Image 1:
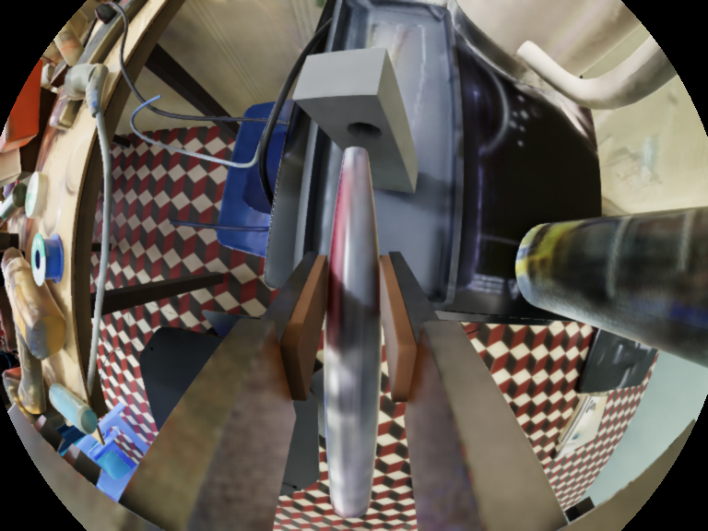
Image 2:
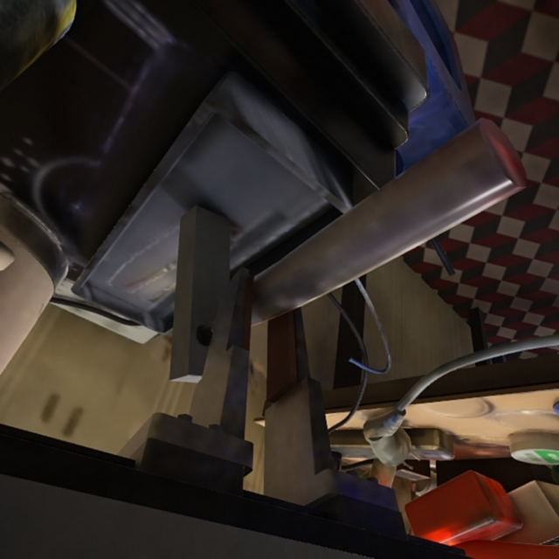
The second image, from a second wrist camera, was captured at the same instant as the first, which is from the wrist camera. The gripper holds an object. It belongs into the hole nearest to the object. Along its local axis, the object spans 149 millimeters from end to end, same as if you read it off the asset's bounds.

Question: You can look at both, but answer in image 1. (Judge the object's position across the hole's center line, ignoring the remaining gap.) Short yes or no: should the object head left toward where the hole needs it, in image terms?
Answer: No
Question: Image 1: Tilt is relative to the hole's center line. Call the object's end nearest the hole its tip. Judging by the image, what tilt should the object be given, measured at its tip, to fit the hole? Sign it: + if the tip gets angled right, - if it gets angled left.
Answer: 9°
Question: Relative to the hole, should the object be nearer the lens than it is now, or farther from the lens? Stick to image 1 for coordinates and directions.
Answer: Nearer
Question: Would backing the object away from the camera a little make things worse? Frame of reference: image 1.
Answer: Yes
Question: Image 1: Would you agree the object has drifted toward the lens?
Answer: No
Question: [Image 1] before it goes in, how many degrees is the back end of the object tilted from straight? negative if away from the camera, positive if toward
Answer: +3°
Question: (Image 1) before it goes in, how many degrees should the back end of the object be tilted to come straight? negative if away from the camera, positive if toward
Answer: -3°
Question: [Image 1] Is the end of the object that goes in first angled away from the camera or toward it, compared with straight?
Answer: away
